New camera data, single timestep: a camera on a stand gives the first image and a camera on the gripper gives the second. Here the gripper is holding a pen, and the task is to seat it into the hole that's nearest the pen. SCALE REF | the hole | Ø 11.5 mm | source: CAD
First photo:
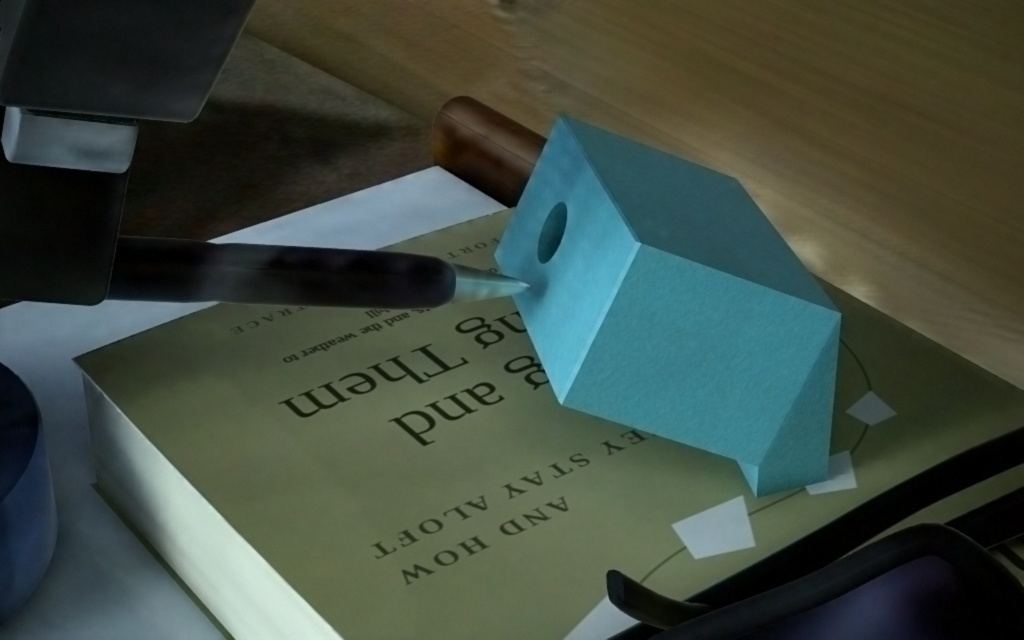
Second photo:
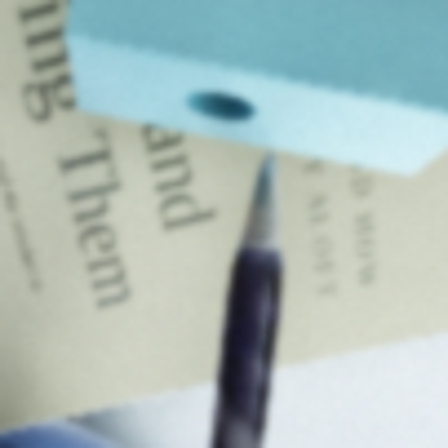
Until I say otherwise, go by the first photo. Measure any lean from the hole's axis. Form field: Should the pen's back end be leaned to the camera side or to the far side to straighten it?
The back end should be leaned 2.5° to the far side.

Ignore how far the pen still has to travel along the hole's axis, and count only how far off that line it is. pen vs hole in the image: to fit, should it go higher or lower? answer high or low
high

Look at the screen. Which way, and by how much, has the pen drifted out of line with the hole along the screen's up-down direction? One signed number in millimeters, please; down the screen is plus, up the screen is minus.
+10.2 mm

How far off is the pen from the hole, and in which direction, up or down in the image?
10.2 mm down

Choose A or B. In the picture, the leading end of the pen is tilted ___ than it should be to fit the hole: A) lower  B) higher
B

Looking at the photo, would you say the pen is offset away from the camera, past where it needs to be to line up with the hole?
No
